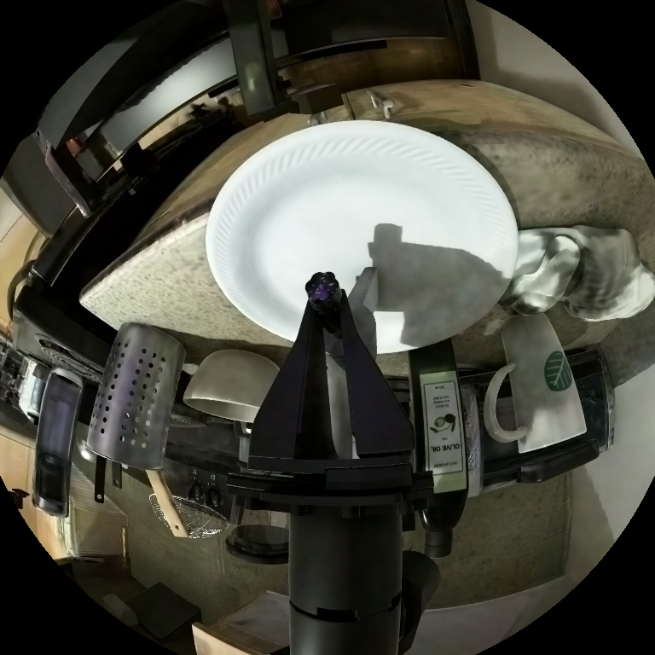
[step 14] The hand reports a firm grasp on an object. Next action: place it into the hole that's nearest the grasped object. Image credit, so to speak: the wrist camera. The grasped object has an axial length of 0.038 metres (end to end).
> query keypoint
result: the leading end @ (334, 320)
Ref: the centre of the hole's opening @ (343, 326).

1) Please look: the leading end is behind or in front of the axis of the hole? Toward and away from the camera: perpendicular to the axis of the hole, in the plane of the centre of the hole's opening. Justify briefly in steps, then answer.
Leading end at (334, 320), hole at (343, 326)
Gap along the axis ≈ 11.1 mm
Pushed straight in, it lands at (337, 330)
Its miss has a component of 2.5 px toward the viewer
Scale that way ≈ 1.4 px/mm
Offset = 2.5 / 1.4 = 1.8 mm
So: In front

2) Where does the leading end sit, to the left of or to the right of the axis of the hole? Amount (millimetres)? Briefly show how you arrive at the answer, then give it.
Leading end at (334, 320), hole at (343, 326)
Gap along the axis ≈ 11.1 mm
Pushed straight in, it lands at (337, 330)
Its miss has a component of 6.9 px to the left
Scale that way ≈ 1.64 px/mm
Offset = 6.9 / 1.64 = 4.2 mm
So: 4.2 mm left

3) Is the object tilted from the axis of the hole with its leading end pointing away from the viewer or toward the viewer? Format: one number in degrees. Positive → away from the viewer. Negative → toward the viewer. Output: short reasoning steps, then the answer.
Leading end at (334, 320)
30 mm back along its center line: (324, 294)
If it were straight, that would be at (324, 287)
The difference has a component of 6.3 px toward the viewer
At about 1.61 px/mm, that's 6.3 / 1.61 = 3.9 mm
Its tail end leans asin(3.9 / 30) = 7° that way, so its leading end points away from the viewer
So: +7
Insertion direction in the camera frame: [0.19, 0.51, 0.84]
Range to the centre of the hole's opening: 15.2 cm
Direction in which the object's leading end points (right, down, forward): [0.18, 0.39, 0.90]
